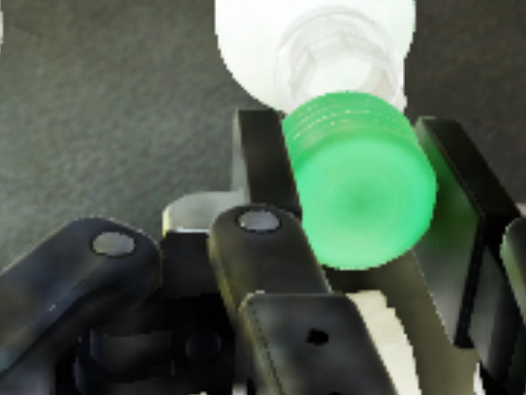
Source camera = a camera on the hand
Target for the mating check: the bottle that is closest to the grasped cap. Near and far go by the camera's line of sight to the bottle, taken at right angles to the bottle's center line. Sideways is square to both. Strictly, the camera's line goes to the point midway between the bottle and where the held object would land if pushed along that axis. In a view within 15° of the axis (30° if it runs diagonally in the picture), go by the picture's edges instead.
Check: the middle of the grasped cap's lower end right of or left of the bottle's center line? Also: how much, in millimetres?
left, 4.9 mm
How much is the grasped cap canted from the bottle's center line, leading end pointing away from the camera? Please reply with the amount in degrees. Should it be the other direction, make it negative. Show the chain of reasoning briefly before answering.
If it were straight, the grasped cap would be seen about 22° from end-on
It's seen about 27° from end-on
Its tail end leans 27 - 22 = 5° away from the camera, so its leading end points towards the camera
=> -5
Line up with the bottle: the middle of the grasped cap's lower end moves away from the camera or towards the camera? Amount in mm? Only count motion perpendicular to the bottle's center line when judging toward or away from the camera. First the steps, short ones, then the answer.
Leading end at (340, 155), bottle at (350, 103)
Gap along the axis ≈ 11.8 mm
Pushed straight on, it lands at (332, 132)
Its miss has a component of 20.6 px away from the camera
Scale that way ≈ 5.17 px/mm
Offset = 20.6 / 5.17 = 4.0 mm
=> towards, 4.0 mm
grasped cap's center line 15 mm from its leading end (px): (355, 195)
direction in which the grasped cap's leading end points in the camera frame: [0.00, -0.41, 0.91]
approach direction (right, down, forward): [0.04, -0.33, 0.94]
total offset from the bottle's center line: 6.3 mm
